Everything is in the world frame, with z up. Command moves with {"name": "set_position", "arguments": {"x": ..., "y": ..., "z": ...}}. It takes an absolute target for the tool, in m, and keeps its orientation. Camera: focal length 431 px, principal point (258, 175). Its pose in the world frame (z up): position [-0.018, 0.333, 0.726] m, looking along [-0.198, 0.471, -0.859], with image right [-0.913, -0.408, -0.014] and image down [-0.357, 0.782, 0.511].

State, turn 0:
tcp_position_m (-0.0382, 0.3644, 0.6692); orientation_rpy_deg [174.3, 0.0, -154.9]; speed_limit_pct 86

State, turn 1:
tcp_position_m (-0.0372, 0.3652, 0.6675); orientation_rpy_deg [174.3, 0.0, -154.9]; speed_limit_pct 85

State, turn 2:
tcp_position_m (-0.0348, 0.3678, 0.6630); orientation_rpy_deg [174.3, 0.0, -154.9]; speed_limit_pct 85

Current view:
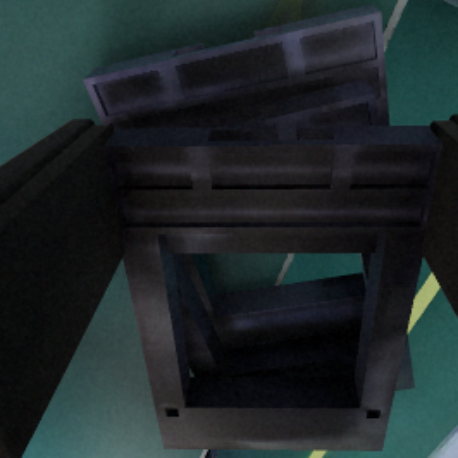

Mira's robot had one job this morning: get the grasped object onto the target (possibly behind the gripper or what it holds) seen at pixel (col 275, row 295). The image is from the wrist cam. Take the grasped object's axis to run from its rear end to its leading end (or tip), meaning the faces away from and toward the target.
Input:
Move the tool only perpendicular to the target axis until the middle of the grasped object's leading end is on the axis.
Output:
{"name": "set_position", "arguments": {"x": -0.0355, "y": 0.3671, "z": 0.6630}}
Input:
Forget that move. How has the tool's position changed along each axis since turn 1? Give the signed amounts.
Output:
(0.0024, 0.0026, -0.0045)
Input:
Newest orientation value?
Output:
[174.3, 0.0, -154.9]
